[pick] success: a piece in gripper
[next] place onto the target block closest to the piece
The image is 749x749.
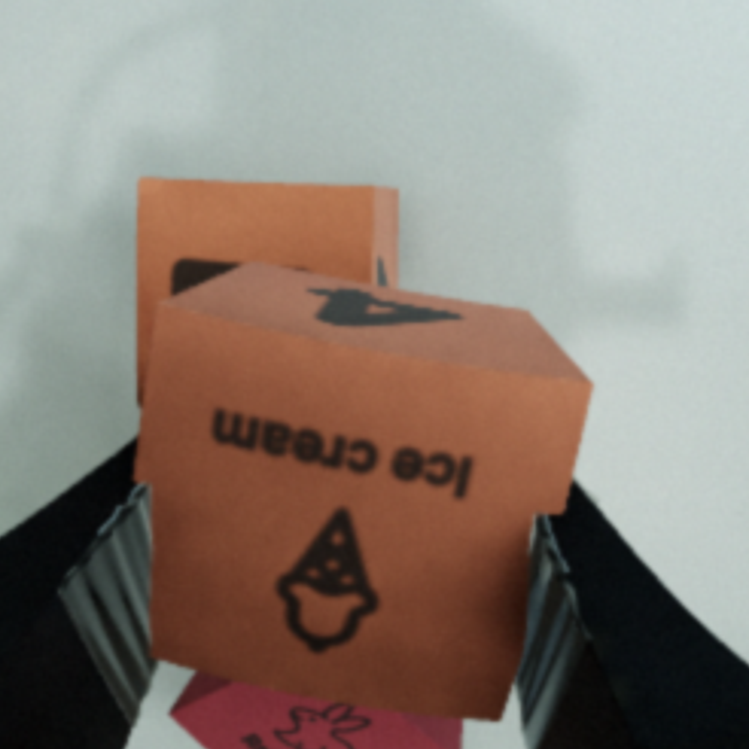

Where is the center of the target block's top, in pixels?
(247, 305)
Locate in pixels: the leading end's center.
(365, 419)
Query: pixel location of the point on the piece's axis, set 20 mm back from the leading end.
(356, 458)
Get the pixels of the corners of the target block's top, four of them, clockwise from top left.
(136, 175), (374, 182), (372, 433), (136, 409)
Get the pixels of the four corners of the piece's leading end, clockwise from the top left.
(251, 259), (529, 309), (475, 556), (212, 507)
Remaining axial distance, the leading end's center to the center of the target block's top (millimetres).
13 mm
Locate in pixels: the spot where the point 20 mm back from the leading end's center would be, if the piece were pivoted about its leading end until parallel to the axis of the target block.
(346, 456)
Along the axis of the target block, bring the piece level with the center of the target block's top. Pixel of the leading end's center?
(374, 400)
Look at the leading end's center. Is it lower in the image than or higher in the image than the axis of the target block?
lower
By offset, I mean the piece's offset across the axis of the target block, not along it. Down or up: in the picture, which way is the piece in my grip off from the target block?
down
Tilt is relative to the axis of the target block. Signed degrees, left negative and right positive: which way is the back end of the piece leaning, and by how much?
+4°
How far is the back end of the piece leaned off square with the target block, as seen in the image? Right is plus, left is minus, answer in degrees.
4°
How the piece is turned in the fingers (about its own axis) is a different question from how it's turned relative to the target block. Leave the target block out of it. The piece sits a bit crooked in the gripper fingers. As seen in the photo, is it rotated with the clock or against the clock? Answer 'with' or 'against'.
with
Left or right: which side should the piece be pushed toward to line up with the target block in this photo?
left
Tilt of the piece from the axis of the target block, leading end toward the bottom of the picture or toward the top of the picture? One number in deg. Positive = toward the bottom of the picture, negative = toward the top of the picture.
-1
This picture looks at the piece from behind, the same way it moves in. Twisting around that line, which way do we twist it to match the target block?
Counterclockwise.
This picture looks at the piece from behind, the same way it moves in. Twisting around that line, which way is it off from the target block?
Clockwise.
